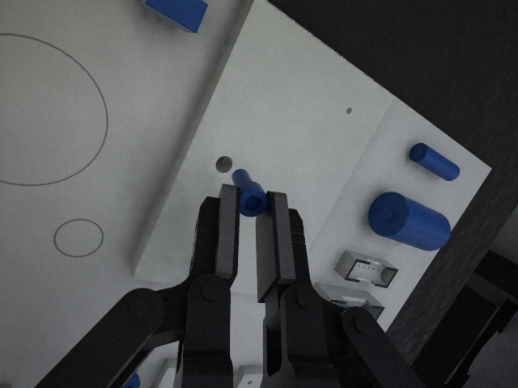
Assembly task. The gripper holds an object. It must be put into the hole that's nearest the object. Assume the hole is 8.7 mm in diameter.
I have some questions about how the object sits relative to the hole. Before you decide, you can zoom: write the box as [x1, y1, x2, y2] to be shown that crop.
[190, 120, 290, 220]
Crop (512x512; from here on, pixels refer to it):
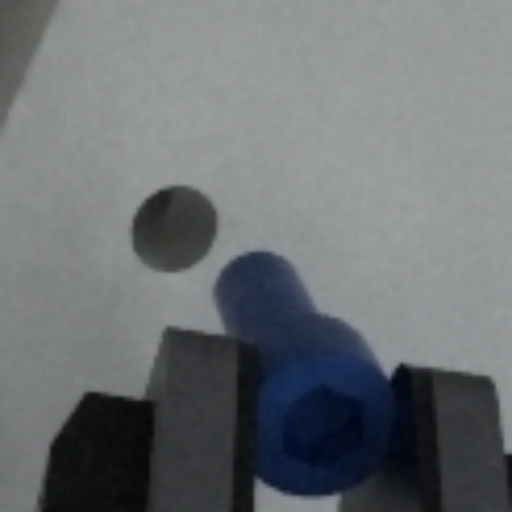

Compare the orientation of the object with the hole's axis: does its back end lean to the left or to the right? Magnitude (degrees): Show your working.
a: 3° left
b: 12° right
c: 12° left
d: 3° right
Leading end at (256, 290)
20 mm back along its center line: (302, 389)
If it were straight, that would be at (354, 381)
The difference has a component of 50.5 px to the left
At about 11.92 px/mm, that's 50.5 / 11.92 = 4.2 mm
Its back end leans asin(4.2 / 20) = 12° that way, so its leading end points to the right
=> c

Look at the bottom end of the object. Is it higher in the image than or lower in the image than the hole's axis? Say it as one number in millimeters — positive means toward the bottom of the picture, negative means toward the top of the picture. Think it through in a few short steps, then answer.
Leading end at (256, 290), hole at (175, 230)
Gap along the axis ≈ 22.7 mm
Pushed straight in, it lands at (167, 206)
Its miss has a component of 24.3 px toward the top of the picture
Scale that way ≈ 9.46 px/mm
Offset = 24.3 / 9.46 = 2.6 mm
=> -2.6
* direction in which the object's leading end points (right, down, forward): [-0.23, -0.43, 0.87]
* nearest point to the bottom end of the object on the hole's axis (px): (264, 315)
